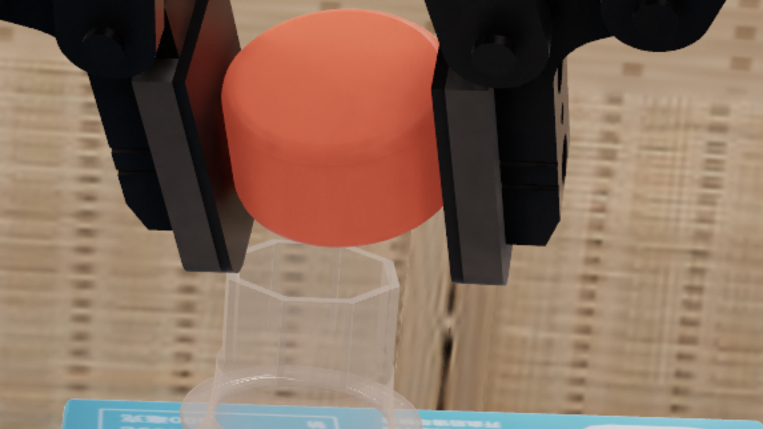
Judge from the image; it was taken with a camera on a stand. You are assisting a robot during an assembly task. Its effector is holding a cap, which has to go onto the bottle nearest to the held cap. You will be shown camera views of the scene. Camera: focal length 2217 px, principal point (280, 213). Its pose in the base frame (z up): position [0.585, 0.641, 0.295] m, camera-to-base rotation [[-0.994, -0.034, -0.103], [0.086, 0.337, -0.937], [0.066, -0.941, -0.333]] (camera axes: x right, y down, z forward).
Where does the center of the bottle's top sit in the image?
(312, 269)
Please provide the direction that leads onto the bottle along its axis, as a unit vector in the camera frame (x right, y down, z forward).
[-0.07, 0.94, 0.33]
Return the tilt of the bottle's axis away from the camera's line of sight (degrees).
69
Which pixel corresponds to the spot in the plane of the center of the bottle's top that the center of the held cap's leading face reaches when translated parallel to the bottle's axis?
(339, 280)
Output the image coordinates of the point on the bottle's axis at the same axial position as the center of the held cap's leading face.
(320, 164)
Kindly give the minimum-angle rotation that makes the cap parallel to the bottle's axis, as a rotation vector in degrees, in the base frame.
[22, -12, 0]
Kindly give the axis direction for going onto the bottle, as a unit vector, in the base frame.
[0.00, 0.00, -1.00]
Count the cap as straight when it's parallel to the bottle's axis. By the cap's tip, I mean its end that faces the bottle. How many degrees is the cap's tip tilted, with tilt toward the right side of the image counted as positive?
8°
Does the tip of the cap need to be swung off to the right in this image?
No.
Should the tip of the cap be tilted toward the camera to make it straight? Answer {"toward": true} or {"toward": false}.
{"toward": true}
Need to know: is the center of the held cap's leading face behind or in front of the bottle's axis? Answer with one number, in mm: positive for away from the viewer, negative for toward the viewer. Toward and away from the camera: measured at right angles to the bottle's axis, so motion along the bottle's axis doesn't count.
-3
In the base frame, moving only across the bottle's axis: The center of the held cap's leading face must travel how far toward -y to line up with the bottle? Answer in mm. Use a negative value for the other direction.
4
